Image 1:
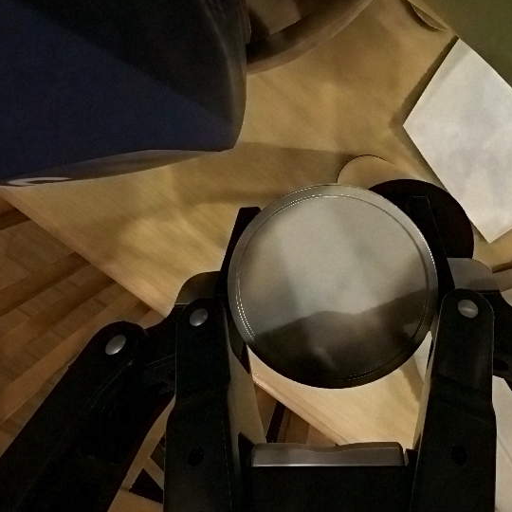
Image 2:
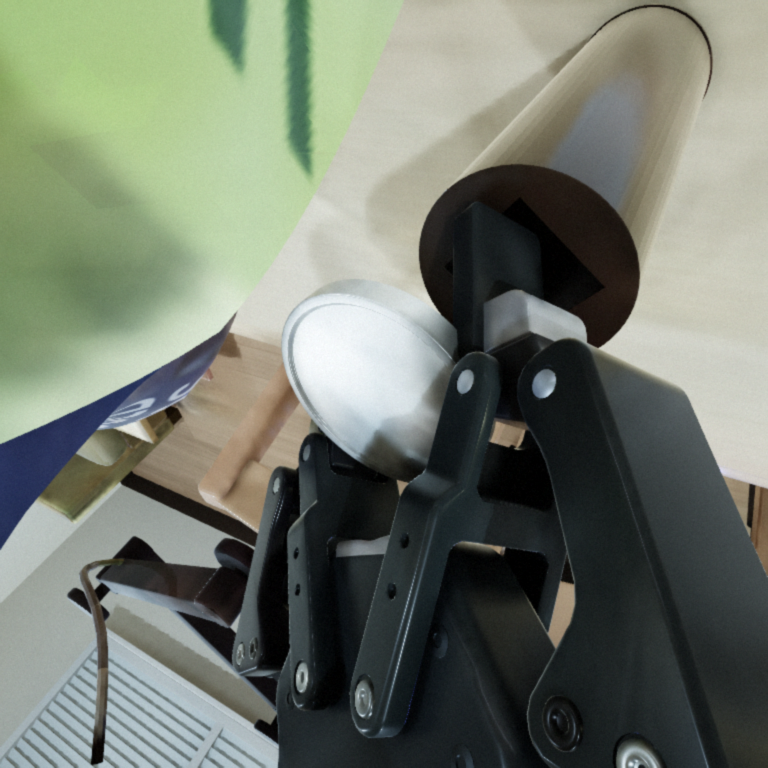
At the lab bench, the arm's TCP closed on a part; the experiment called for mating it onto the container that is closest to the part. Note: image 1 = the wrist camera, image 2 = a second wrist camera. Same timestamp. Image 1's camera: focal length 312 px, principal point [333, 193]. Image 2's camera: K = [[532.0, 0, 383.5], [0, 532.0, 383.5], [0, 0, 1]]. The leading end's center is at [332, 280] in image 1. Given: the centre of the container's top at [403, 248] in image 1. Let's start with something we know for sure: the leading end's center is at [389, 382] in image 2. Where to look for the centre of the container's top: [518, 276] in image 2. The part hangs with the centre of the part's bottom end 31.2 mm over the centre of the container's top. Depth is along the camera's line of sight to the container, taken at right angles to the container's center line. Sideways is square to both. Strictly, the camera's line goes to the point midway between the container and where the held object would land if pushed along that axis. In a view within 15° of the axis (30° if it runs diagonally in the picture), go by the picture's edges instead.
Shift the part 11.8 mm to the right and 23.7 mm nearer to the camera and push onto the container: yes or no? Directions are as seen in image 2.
No. Swing the part's back end 4° to the right, pivoting on its leading end. Then make that move, and guide it straight on.
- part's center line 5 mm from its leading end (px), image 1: [331, 287]
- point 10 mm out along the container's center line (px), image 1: [408, 258]
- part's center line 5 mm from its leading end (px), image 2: [378, 394]
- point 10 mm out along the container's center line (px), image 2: [505, 298]
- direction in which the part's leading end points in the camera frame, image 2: [0.53, -0.59, 0.62]
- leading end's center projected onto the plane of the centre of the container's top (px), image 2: [440, 311]
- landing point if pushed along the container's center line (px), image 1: [334, 244]
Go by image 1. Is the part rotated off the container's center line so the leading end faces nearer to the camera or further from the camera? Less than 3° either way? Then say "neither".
further
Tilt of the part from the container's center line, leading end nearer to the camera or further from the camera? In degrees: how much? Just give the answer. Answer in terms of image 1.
further, 4°
